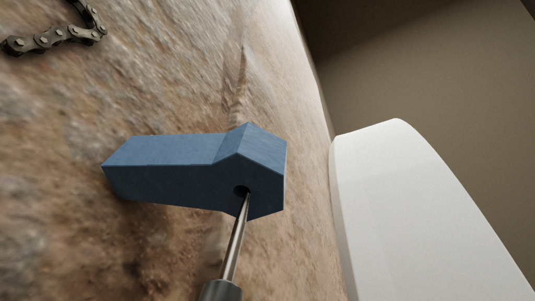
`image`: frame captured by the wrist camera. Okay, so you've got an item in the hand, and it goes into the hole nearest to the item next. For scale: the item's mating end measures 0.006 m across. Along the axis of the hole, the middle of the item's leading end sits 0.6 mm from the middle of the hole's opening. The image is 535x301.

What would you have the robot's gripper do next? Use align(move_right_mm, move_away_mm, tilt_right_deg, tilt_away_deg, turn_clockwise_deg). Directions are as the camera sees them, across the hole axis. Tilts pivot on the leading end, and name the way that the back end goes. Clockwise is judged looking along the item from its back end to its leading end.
align(-3.6, 0.4, 0, -1, 0)
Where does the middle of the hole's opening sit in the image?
[241, 191]
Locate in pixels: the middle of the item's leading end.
[247, 193]
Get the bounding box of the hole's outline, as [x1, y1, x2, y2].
[233, 185, 250, 197]
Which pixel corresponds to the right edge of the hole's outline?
[250, 194]
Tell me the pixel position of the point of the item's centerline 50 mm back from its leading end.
[225, 282]
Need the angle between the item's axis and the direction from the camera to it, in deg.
48.3°
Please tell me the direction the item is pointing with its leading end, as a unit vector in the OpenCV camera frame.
[0.12, -0.60, 0.79]
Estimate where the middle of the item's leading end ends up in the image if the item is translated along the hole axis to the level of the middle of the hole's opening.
[248, 192]
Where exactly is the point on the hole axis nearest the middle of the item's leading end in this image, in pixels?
[241, 192]
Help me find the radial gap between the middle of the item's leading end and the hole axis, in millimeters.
3.7 mm
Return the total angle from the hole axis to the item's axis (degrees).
1.0°
